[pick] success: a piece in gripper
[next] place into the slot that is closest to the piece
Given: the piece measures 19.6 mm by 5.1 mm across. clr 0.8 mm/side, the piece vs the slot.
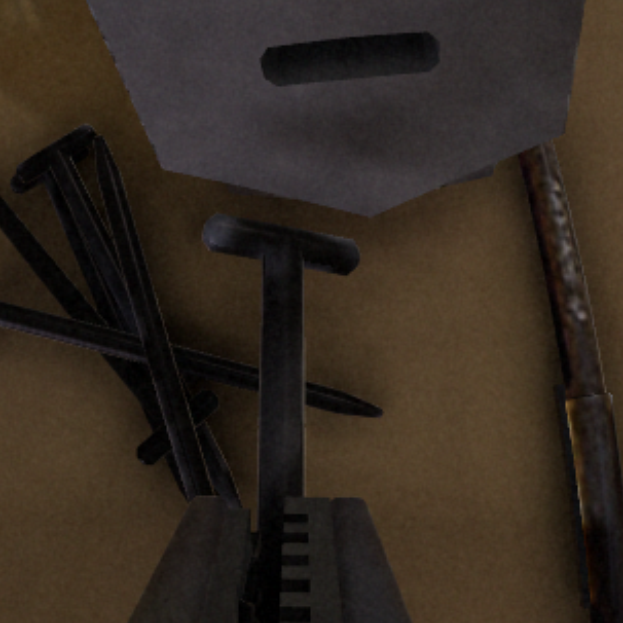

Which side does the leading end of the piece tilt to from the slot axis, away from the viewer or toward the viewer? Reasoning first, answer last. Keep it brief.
If it were straight, the piece would be seen about 53° from end-on
It's seen about 54° from end-on
Its rear end leans 54 - 53 = 1° away from the viewer, so its leading end points toward the viewer
So: toward
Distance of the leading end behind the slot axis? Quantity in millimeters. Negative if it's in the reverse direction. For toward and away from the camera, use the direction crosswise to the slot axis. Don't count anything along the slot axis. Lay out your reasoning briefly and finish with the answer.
Leading end at [282, 229], slot at [350, 58]
Gap along the axis ≈ 14.0 mm
Pushed straight in, it lands at [282, 147]
Its miss has a component of 86.7 px away from the viewer
Scale that way ≈ 5.62 px/mm
Offset = 86.7 / 5.62 = 15.4 mm
So: 15.4
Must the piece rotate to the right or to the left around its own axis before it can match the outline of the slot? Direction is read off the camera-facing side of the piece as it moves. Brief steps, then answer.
Across its leading end, its midline runs from [205, 215] to [356, 244]
Matched to the slot, that would run from [205, 237] to [362, 222]
So it's rolled about 27° to the right
So: left
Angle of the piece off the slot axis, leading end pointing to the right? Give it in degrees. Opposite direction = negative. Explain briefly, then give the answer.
Leading end at [282, 229]
30 mm back along its center line: [281, 460]
If it were straight, that would be at [283, 458]
The difference has a component of 2.8 px to the left
At about 9.4 px/mm, that's 2.8 / 9.4 = 0.3 mm
Its rear end leans asin(0.3 / 30) = 1° that way, so its leading end points to the right
So: 1
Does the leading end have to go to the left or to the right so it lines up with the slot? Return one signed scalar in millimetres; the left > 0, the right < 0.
-9.1
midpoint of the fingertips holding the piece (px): [277, 613]
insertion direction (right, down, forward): [0.01, -0.93, 0.37]
